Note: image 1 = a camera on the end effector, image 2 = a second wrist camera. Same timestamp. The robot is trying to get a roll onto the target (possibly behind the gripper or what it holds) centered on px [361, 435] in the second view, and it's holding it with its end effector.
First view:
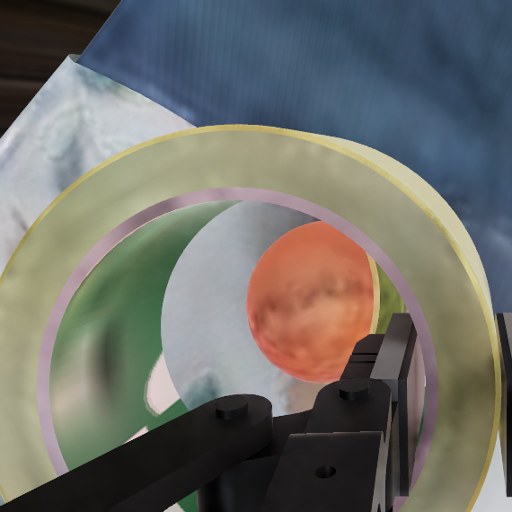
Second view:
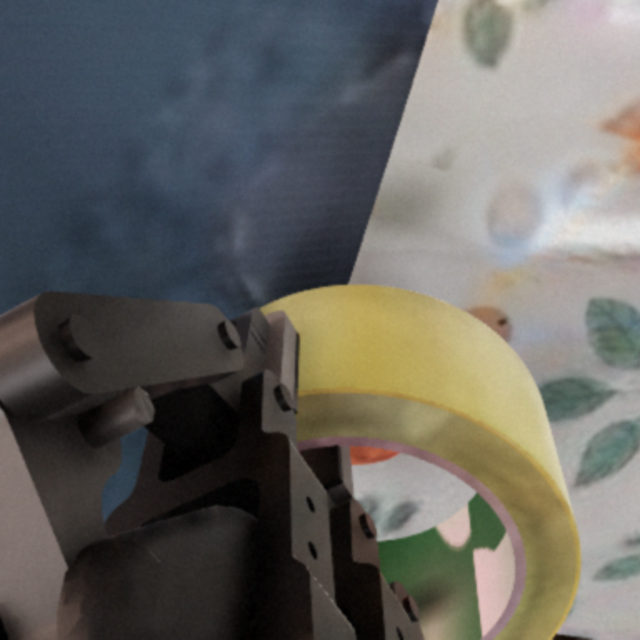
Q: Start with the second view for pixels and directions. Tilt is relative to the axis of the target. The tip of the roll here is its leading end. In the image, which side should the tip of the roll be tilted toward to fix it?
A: Left
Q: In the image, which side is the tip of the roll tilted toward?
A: Right
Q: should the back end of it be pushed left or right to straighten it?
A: right
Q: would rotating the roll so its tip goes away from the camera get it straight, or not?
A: no
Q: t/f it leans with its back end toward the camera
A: true
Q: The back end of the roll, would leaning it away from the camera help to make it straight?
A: Yes
